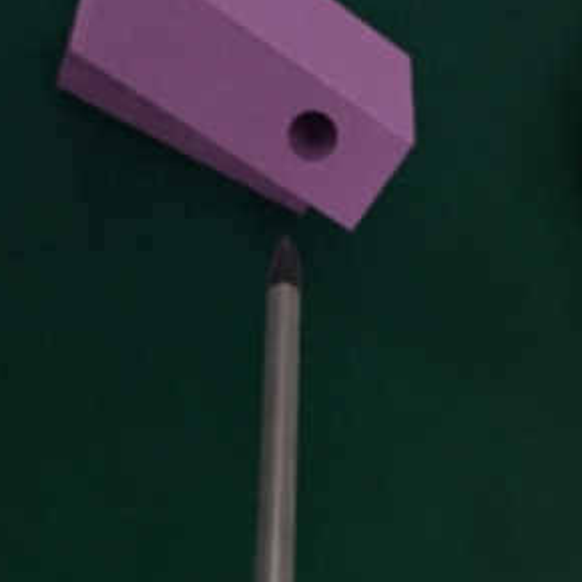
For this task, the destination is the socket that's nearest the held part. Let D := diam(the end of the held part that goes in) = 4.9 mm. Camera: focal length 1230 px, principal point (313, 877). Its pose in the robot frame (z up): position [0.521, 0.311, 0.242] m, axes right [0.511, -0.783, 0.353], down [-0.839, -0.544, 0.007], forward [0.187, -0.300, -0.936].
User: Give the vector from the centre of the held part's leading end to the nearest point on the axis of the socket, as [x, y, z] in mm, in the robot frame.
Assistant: [1.9, -3.0, 1.3]
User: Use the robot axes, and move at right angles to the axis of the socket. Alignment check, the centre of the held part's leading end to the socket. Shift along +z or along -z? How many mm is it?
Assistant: +z, 1.3 mm
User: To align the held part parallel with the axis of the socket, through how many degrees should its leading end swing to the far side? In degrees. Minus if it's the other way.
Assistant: 1
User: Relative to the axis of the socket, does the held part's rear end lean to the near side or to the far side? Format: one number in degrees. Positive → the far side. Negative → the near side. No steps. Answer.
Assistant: 1
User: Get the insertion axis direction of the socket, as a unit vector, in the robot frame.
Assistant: [0.82, 0.31, -0.48]
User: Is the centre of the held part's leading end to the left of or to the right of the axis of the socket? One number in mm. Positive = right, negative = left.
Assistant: -3.8
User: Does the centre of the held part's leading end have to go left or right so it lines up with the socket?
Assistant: right
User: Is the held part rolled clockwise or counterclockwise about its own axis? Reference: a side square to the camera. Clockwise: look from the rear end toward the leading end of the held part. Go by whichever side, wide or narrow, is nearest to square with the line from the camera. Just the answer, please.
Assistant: clockwise
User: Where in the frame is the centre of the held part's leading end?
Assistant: (285, 239)
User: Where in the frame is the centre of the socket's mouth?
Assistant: (312, 136)
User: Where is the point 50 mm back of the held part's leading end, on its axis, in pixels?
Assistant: (275, 468)
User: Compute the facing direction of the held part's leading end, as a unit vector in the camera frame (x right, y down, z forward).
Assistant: [0.02, -0.87, 0.50]
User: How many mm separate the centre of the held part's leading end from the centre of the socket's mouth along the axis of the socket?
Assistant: 28.6 mm
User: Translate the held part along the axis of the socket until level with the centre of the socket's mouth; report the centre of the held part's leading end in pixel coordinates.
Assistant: (289, 136)
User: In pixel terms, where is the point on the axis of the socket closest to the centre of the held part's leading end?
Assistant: (310, 240)
